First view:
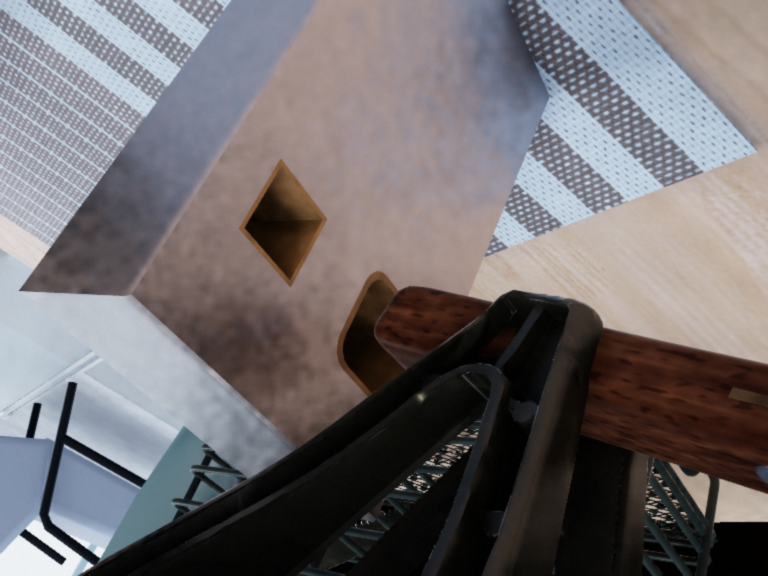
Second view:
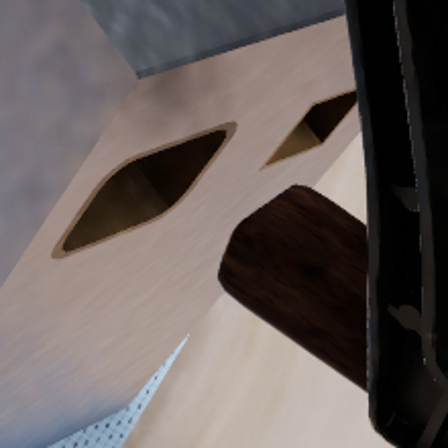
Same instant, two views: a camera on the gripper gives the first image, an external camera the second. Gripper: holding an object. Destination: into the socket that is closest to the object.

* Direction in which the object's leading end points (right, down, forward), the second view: [-0.78, -0.59, 0.23]
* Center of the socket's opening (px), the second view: [144, 190]
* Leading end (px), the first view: [408, 331]
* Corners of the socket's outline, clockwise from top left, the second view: [114, 167], [238, 122], [171, 211], [51, 259]
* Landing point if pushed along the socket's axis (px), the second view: [201, 161]
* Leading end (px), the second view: [252, 228]
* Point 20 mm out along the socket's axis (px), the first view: [487, 353]
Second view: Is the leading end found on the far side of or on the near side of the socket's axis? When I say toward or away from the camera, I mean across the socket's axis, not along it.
Far side
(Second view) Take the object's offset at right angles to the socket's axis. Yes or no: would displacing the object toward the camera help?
Yes
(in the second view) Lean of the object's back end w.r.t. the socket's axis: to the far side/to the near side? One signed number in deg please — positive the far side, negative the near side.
-4
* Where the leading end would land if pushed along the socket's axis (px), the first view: [357, 328]
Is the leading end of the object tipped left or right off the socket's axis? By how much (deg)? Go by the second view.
17 degrees left
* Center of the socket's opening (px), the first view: [385, 345]
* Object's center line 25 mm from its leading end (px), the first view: [525, 364]
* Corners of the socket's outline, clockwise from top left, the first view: [376, 270], [427, 338], [393, 417], [336, 353]
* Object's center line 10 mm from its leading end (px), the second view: [321, 277]
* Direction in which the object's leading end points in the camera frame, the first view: [-0.61, -0.13, 0.78]
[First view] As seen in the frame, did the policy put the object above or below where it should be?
Above
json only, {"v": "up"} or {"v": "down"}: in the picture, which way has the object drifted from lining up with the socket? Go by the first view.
{"v": "up"}
